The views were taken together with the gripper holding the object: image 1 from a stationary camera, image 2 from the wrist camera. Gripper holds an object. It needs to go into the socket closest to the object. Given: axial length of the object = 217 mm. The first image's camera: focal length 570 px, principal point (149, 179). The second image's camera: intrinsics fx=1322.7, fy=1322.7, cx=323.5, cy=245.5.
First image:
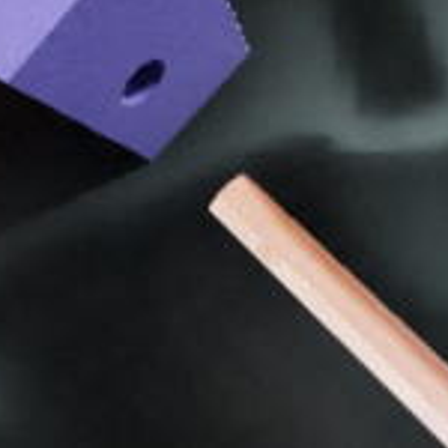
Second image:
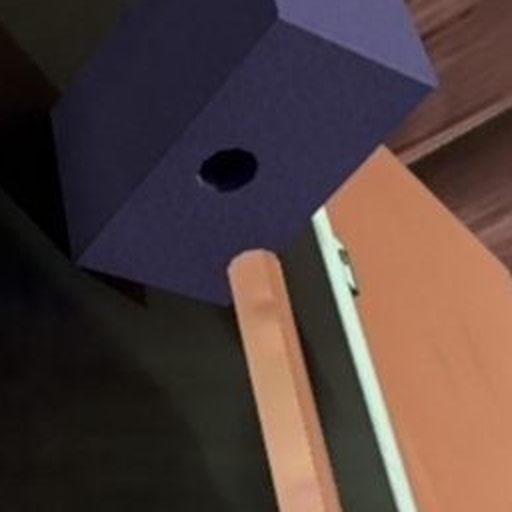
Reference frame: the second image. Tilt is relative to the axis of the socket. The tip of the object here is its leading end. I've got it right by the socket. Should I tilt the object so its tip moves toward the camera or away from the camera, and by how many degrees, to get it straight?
Tip toward the camera, 2°
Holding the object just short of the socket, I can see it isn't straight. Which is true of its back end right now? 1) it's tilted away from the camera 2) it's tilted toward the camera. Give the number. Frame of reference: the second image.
2
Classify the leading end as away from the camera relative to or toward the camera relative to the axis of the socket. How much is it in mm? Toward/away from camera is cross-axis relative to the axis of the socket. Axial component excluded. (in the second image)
4.1 mm toward
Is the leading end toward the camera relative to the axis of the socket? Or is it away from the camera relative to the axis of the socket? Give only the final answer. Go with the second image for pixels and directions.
toward
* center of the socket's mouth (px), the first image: (143, 83)
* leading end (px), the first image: (226, 191)
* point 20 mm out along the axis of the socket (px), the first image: (250, 181)
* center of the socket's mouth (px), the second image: (228, 170)
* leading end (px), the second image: (253, 265)
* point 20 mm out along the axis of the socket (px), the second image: (259, 291)
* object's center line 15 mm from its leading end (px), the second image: (280, 368)
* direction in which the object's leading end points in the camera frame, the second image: [-0.23, -0.73, 0.64]
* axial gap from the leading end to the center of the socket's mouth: 19.3 mm
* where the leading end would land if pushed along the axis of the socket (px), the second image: (223, 149)
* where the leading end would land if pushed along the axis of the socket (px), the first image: (121, 93)
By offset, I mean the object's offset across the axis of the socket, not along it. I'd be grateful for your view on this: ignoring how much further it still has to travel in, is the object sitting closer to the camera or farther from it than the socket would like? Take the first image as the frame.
closer
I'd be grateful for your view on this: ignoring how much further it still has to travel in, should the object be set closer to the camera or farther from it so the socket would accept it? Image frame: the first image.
farther
